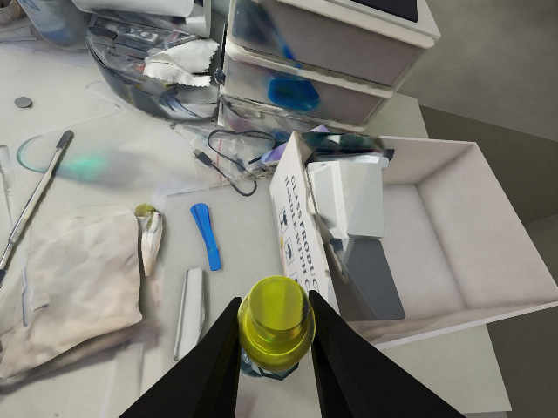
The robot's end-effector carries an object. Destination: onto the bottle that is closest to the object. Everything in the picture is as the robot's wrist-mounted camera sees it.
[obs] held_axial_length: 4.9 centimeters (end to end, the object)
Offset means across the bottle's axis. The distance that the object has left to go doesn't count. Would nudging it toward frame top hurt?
Yes
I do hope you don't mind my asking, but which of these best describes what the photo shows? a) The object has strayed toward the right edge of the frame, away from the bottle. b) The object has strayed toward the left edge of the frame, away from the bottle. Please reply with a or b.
b
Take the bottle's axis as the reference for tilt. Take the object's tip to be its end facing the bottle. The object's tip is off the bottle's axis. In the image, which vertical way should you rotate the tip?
Up
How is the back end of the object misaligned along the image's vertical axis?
Tilted up
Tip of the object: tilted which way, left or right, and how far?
13.3° to the right
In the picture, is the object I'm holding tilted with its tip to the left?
No
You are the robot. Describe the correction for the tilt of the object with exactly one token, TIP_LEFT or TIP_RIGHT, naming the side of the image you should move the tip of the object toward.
TIP_LEFT
